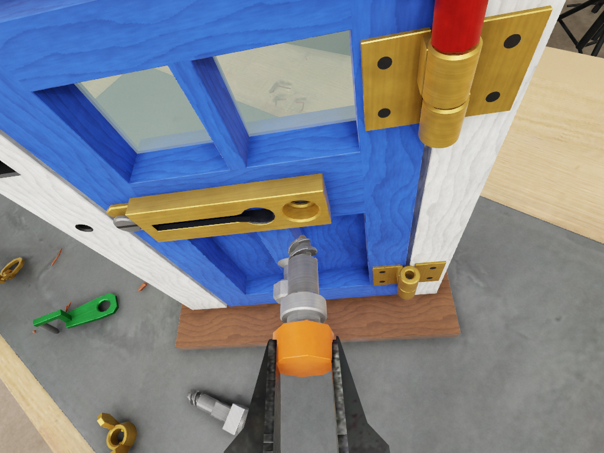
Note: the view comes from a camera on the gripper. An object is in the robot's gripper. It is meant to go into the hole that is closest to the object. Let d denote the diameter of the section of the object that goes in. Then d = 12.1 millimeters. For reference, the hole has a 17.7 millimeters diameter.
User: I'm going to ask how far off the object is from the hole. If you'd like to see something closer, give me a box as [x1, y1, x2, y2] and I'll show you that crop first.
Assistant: [210, 140, 430, 360]
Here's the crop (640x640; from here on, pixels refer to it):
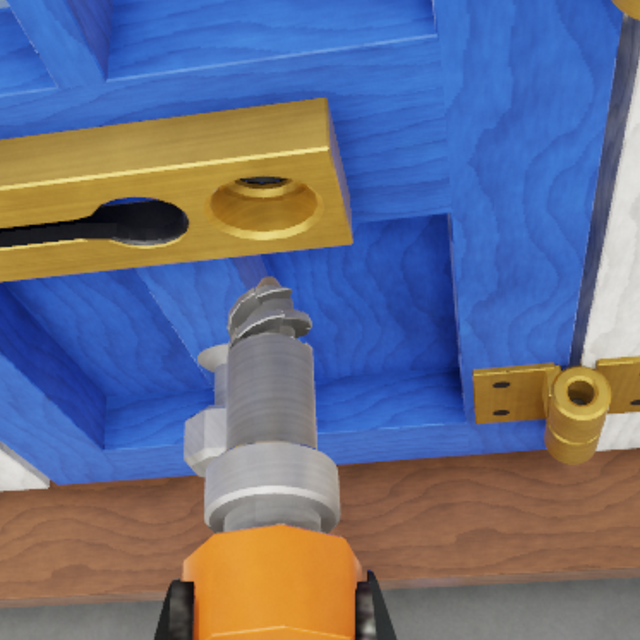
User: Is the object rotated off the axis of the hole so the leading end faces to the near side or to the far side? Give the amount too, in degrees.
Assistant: 10.3 degrees to the far side
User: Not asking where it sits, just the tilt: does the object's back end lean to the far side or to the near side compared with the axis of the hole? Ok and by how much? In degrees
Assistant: 10.3 degrees to the near side
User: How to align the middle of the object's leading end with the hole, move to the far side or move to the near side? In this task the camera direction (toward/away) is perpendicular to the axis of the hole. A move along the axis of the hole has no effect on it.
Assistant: far side
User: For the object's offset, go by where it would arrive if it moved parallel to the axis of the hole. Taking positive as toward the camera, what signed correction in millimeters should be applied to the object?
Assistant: -9.1 mm
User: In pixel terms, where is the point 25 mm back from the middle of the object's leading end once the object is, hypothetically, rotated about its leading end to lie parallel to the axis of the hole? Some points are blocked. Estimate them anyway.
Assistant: (271, 442)
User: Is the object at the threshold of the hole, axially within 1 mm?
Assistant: no
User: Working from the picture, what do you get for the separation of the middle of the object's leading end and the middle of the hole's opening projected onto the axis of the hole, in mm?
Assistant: 18.2
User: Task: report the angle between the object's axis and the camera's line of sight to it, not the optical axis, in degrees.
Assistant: 52.0
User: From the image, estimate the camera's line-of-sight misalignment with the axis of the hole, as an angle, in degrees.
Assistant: 58.2
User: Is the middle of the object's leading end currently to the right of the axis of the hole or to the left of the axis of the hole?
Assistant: right
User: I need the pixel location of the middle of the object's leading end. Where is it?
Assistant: (268, 279)
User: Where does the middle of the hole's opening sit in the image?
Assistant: (263, 207)
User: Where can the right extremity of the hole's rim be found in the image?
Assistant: (318, 206)
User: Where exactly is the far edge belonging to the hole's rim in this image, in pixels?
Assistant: (264, 235)
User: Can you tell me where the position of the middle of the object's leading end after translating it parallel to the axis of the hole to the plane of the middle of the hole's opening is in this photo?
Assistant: (267, 177)
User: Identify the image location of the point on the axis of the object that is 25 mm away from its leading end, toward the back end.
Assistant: (271, 428)
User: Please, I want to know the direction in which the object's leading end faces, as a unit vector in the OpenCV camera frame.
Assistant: [-0.01, -0.77, 0.64]
